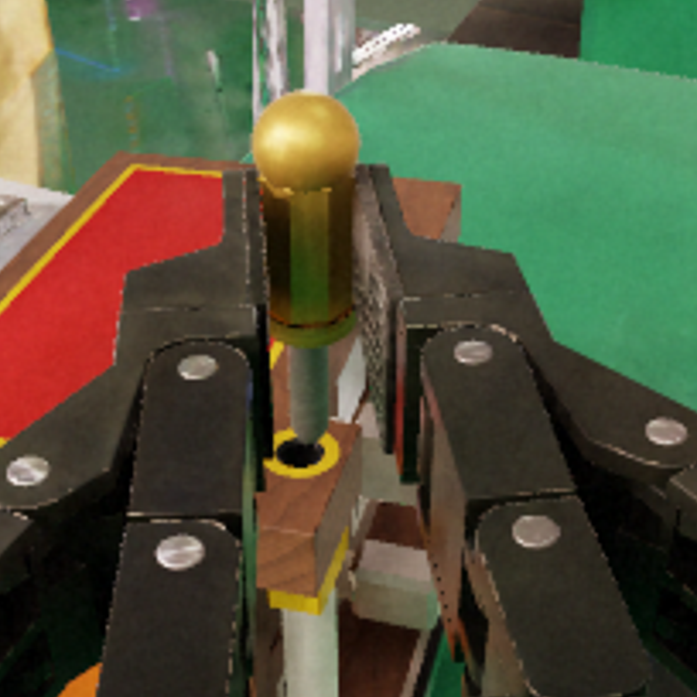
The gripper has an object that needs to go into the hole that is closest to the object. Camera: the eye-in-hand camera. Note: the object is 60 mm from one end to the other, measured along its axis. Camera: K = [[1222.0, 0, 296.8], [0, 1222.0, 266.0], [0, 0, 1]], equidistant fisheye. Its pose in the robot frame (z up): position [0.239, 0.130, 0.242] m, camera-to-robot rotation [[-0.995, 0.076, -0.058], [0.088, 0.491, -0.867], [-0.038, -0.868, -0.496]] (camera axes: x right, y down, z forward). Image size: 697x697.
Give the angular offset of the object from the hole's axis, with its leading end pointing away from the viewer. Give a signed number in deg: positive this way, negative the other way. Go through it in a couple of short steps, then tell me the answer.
If it were straight, the object would be seen about 52° from end-on
It's seen about 44° from end-on
Its top leans 52 - 44 = 8° toward the viewer, so its leading end points away from the viewer
Answer: 8
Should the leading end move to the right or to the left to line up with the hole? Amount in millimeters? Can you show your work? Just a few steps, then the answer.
Leading end at (309, 435), hole at (299, 452)
Gap along the axis ≈ 8.6 mm
Pushed straight in, it lands at (311, 477)
Its miss has a component of 10.5 px to the right
Scale that way ≈ 6.18 px/mm
Offset = 10.5 / 6.18 = 1.7 mm
Answer: left, 1.7 mm
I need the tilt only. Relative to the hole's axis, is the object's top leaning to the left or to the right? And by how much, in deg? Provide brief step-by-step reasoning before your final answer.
Leading end at (309, 435)
50 mm back along its center line: (306, 163)
If it were straight, that would be at (297, 139)
The difference has a component of 7.1 px to the right
At about 7.56 px/mm, that's 7.1 / 7.56 = 0.9 mm
Its top leans asin(0.9 / 50) = 1° that way, so its leading end points to the left
Answer: right, 1 degree
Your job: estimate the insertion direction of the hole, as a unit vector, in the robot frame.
[0.00, 0.00, -1.00]
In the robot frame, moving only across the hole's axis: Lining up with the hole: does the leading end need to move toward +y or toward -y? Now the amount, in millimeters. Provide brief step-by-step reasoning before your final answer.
Move to the right ≈ -1.7 mm, along [-1.00, 0.07, 0.00]
Move away from the viewer ≈ 6.7 mm, along [-0.07, -1.00, 0.00]
y: -1.7 × 0.07 + 6.7 × -1.0 = -6.8 mm
Answer: -y, 6.8 mm
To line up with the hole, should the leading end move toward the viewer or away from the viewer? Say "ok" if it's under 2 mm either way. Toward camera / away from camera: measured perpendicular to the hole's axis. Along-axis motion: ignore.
away
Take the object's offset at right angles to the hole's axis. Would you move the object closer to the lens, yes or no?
No
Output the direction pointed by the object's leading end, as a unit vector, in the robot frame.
[0.01, -0.14, -0.99]
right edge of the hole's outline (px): (322, 451)
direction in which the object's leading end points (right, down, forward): [0.02, 0.79, 0.61]
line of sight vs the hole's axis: 52 degrees
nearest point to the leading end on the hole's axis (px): (297, 410)
